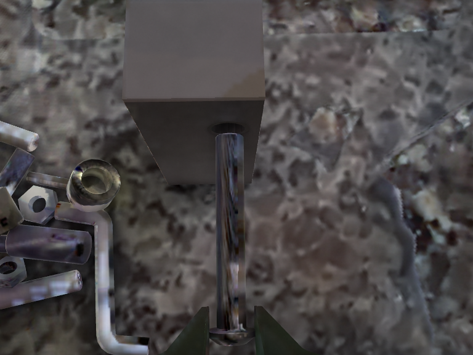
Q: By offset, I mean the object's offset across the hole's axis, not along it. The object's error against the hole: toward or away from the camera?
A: Away
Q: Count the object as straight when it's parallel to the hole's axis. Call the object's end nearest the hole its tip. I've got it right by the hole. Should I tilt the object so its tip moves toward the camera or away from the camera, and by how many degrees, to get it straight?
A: Tip away from the camera, 6°
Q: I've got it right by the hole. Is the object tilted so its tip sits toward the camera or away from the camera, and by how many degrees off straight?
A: Tip toward the camera, 6°
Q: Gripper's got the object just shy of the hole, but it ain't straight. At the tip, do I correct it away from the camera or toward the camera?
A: Away
